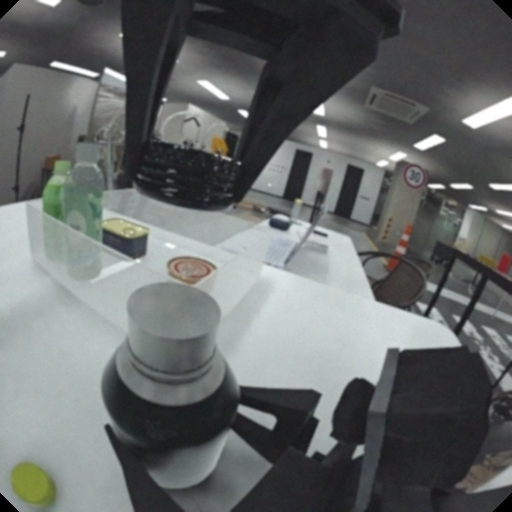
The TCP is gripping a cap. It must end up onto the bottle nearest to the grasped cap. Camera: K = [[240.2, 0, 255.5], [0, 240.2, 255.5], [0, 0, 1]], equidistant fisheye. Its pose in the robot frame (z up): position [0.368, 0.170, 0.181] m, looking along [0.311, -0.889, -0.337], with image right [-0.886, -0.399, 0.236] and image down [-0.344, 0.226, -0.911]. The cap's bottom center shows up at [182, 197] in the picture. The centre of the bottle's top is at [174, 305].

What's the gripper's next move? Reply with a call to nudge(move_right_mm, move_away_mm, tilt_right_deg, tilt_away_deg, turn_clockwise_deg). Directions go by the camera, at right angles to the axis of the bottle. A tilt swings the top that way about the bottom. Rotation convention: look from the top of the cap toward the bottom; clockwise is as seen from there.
nudge(2.1, -21.3, -4, 1, 0)

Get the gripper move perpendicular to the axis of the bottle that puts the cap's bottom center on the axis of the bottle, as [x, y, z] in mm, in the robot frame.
[-15.2, 15.2, 0.0]

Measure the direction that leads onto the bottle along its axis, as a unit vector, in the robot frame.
[0.00, 0.00, -1.00]

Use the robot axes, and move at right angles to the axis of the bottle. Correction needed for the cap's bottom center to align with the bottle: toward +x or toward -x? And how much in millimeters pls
-x, 15.2 mm

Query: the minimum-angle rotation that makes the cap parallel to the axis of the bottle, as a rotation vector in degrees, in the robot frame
[-2, 4, 0]

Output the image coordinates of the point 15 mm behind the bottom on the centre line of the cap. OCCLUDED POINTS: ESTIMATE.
[192, 159]

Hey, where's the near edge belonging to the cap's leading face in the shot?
[179, 208]

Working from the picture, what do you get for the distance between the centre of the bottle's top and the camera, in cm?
8.6 cm

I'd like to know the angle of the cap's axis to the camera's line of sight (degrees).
80 degrees

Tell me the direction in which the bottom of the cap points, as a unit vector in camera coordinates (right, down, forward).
[-0.31, 0.90, 0.32]

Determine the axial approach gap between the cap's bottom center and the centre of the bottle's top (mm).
33.7 mm

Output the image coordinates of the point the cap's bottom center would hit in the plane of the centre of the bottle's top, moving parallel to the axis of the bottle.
[171, 276]

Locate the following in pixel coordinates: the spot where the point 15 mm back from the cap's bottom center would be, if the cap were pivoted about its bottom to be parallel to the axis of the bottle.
[189, 158]

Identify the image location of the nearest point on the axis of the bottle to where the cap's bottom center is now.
[186, 210]
